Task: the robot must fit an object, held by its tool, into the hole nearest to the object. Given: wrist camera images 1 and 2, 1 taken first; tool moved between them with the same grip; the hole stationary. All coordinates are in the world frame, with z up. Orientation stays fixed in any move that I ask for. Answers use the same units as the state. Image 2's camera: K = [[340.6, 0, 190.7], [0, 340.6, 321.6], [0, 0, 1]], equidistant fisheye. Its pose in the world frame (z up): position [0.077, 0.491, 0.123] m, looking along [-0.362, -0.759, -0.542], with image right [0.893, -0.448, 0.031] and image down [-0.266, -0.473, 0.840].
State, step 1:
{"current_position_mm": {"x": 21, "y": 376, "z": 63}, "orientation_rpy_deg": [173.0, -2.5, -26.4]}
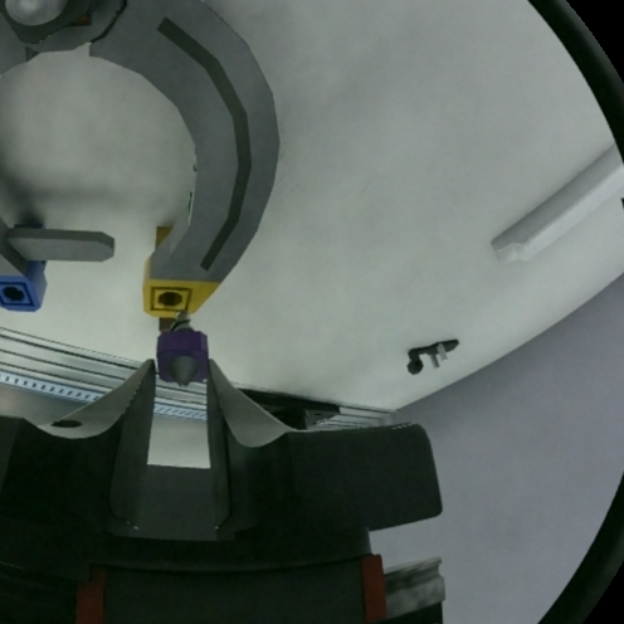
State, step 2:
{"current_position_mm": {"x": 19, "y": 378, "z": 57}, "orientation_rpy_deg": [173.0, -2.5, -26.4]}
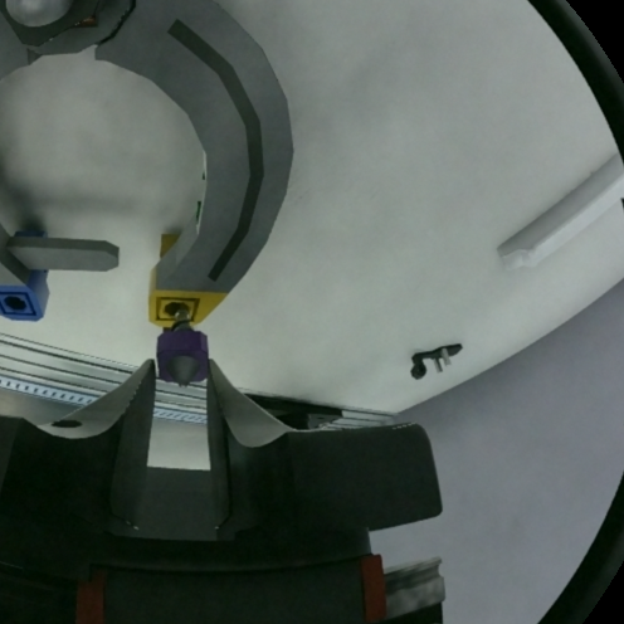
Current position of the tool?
{"x": 19, "y": 378, "z": 57}
